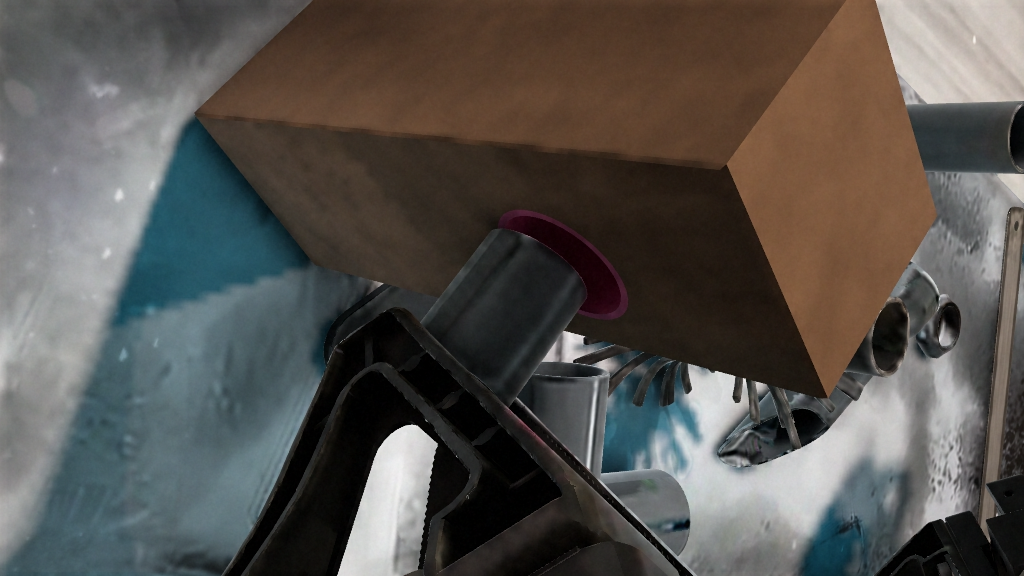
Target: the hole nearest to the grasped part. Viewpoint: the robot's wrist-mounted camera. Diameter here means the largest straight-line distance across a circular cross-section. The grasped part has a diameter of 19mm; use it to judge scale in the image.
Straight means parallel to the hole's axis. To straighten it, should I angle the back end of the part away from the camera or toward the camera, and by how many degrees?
Toward the camera, 4 degrees
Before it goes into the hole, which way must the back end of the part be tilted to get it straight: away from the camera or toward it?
The back end must be tilted 4° toward the camera.
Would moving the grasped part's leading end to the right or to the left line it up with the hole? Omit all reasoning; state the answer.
Right
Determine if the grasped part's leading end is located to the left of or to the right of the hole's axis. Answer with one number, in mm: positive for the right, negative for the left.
-3.1
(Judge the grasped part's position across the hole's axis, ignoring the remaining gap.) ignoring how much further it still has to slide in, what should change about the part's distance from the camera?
make it closer
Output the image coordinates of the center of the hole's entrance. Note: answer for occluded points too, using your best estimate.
(561, 266)
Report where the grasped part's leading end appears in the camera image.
(539, 263)
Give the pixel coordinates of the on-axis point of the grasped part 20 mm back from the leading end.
(468, 359)
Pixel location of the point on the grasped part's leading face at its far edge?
(527, 279)
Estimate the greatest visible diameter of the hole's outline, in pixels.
139 px
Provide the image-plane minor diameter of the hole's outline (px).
61 px
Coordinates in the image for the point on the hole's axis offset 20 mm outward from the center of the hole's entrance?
(489, 359)
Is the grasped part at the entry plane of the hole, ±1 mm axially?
Yes
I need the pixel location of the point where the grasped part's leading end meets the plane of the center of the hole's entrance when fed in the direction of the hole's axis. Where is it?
(542, 260)
